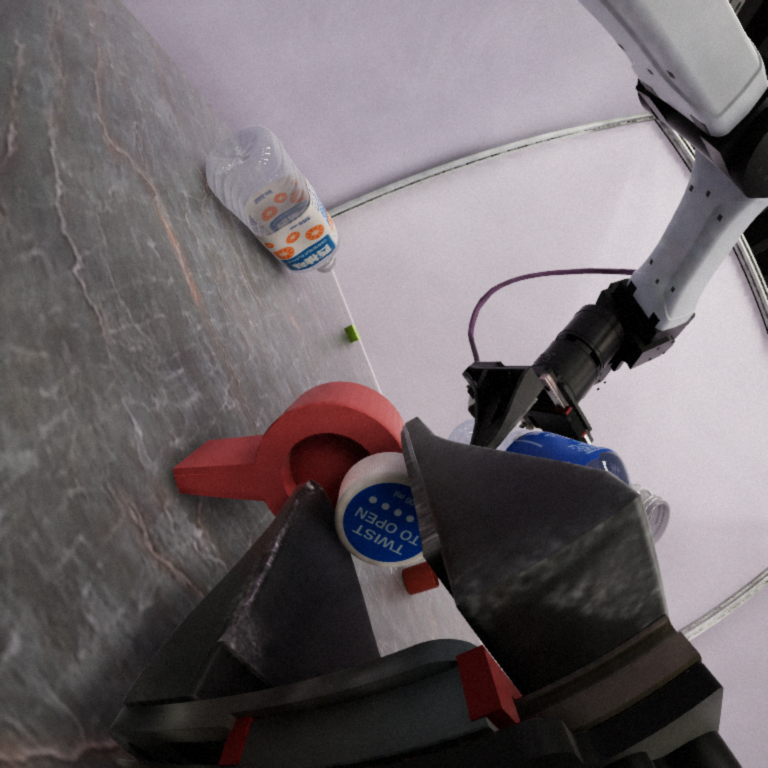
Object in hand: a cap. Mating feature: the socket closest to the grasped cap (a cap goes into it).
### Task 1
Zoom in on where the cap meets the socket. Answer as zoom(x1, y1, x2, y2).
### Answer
zoom(220, 270, 610, 660)
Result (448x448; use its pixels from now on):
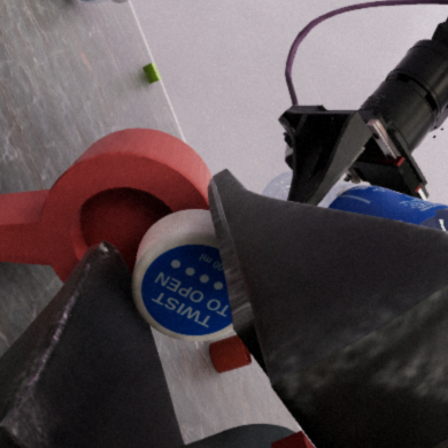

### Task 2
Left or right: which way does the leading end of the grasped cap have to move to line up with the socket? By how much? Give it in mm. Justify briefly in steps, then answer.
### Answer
Leading end at x=195, y=263, socket at x=126, y=241
Gap along the axis ≈ 6.0 mm
Pushed straight in, it lands at x=195, y=252
Its miss has a component of 70.0 px right
Scale that way ≈ 3.65 px/mm
Offset = 70.0 / 3.65 = 19.2 mm
=> 19.2 mm left

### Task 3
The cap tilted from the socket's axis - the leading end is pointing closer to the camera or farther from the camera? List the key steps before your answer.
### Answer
If it were straight, the cap would be seen about 29° from end-on
It's seen about 26° from end-on
Its rear end leans 29 - 26 = 3° closer to the camera, so its leading end points farther from the camera
=> Farther
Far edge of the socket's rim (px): x=118, y=288
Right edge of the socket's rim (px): x=183, y=253
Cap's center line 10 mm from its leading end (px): x=195, y=281
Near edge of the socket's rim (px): x=136, y=188
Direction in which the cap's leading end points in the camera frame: [0.02, -0.16, 0.99]
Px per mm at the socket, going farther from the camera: 3.2
